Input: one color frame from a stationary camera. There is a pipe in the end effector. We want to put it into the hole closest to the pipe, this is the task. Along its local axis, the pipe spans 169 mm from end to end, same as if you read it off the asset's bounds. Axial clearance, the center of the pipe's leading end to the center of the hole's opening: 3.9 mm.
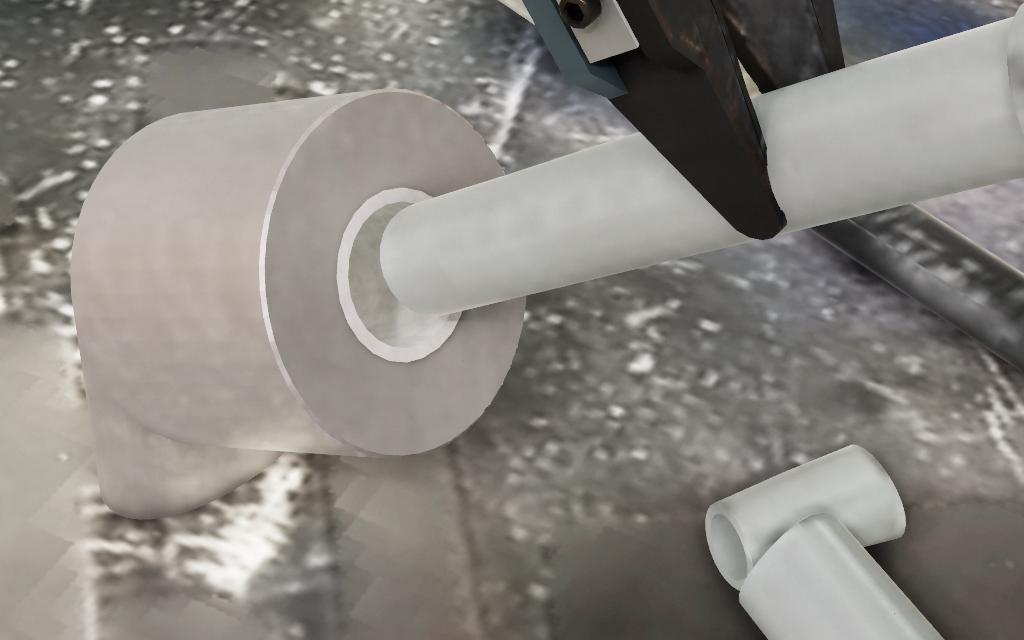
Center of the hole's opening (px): (405, 273)
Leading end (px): (427, 259)
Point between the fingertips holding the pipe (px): (807, 199)
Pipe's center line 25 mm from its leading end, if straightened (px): (532, 256)
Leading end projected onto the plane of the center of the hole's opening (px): (412, 260)
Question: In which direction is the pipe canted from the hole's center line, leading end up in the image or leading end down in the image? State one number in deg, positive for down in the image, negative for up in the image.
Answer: 9
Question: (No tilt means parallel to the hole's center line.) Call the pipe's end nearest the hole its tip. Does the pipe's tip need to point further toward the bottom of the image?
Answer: No
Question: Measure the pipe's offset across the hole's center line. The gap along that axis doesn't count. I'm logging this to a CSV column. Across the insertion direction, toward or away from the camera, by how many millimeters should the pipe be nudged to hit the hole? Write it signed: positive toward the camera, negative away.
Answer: 1.9
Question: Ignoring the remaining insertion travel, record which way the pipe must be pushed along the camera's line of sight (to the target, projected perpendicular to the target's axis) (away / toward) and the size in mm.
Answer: Toward, 1.9 mm
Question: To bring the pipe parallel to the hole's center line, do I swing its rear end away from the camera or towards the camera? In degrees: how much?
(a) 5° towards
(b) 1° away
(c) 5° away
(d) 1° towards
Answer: c
